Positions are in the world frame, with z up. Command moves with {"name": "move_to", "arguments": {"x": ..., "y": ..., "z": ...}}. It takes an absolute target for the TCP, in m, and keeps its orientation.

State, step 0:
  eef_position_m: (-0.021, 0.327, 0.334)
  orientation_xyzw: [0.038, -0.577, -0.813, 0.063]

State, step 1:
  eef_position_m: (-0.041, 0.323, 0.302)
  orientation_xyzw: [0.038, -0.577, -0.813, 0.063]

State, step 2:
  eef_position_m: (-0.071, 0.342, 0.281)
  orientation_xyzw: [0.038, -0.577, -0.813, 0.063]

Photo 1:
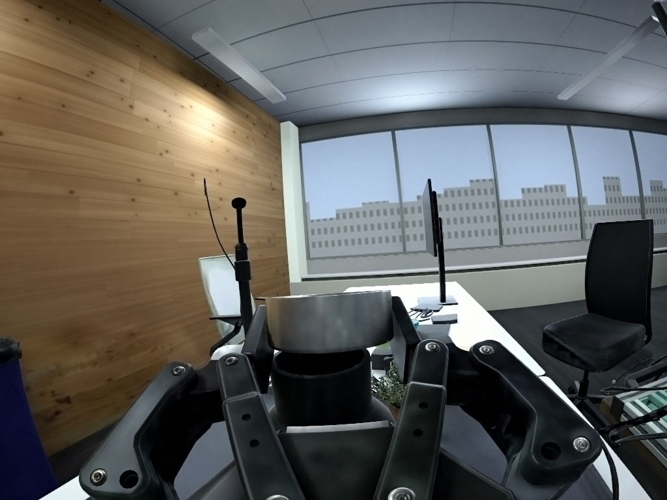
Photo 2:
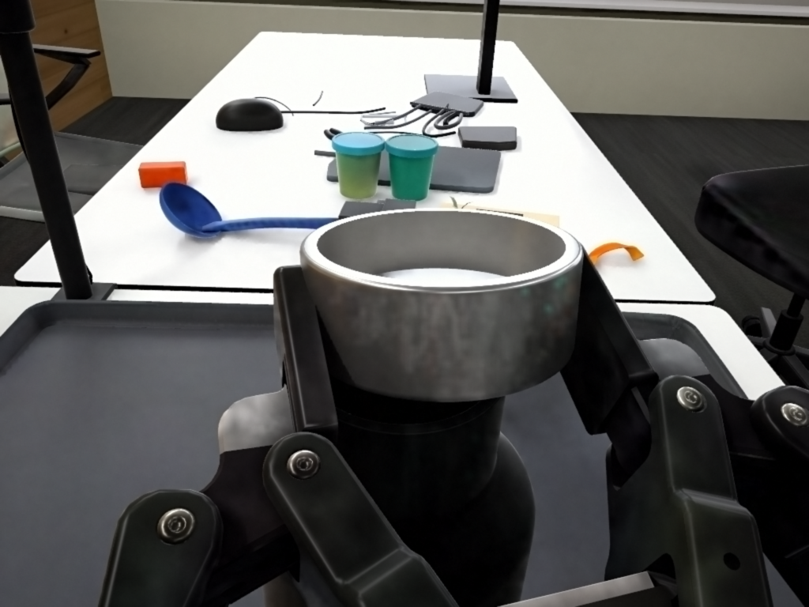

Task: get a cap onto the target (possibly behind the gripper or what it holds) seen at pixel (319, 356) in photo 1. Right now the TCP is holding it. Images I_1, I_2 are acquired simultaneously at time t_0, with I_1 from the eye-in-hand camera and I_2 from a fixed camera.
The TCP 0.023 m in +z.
{"name": "move_to", "arguments": {"x": -0.071, "y": 0.342, "z": 0.304}}
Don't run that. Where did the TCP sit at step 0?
(-0.021, 0.327, 0.334)
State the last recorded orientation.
[0.038, -0.577, -0.813, 0.063]
